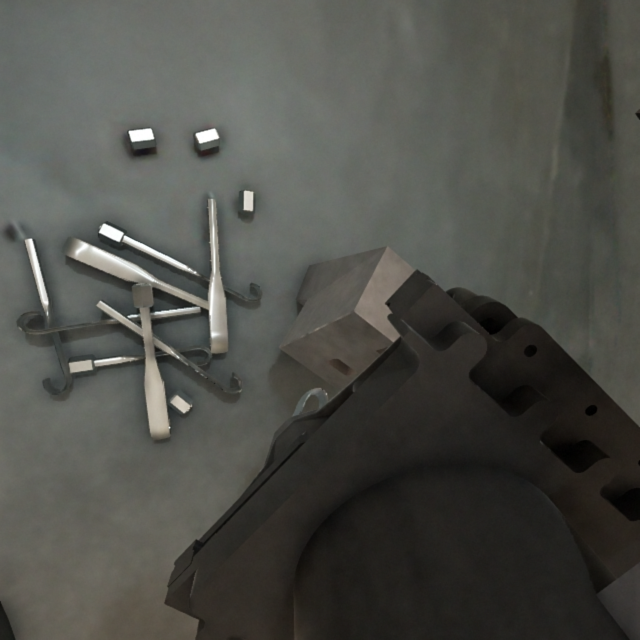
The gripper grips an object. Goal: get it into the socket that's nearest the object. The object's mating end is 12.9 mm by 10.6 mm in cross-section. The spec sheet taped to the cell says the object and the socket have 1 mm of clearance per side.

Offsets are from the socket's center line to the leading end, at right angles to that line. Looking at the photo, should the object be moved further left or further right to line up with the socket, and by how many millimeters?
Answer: Further right, 5 mm

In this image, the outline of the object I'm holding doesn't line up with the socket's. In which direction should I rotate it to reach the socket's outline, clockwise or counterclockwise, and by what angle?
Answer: Clockwise, 9°.

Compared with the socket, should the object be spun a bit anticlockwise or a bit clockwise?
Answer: clockwise

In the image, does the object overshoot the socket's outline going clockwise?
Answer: No.

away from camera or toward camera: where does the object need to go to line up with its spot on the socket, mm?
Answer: away from camera, 5 mm

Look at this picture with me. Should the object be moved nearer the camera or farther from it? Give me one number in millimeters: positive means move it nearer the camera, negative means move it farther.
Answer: -5 mm

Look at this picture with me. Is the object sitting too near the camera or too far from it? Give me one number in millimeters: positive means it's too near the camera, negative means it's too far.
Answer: +5 mm
